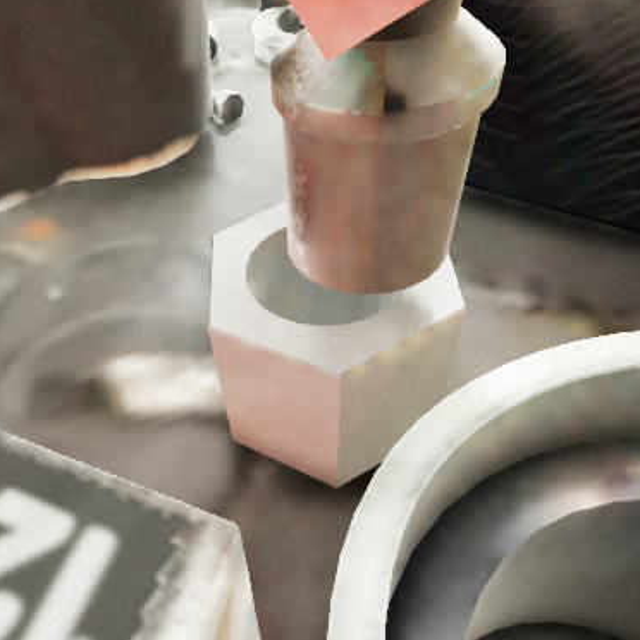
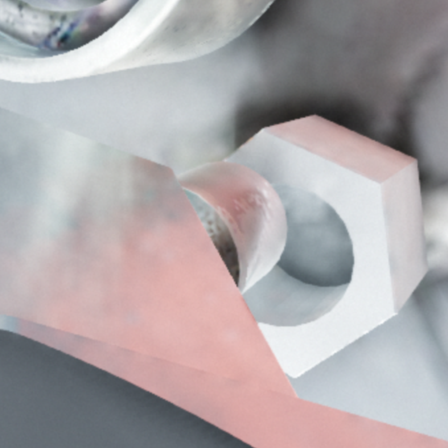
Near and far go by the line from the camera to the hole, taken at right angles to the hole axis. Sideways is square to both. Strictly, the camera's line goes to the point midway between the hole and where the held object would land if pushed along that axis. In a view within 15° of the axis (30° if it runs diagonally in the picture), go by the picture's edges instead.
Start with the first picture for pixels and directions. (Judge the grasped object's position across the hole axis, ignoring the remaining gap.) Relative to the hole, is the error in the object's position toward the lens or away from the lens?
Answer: Toward the lens

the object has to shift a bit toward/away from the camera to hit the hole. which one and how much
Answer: away, 7 mm

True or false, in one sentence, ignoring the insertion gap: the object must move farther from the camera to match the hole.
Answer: True, it must move farther from the camera.

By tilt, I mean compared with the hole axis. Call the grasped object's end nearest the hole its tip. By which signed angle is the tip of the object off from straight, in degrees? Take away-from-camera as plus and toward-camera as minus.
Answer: -2°

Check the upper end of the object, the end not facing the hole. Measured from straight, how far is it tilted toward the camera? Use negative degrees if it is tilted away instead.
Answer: -2°

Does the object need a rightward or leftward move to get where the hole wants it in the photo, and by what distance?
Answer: Leftward, 5 mm

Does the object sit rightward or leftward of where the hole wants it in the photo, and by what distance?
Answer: Rightward, 5 mm

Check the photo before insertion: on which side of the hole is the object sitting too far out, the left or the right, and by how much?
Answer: The right, 5 mm
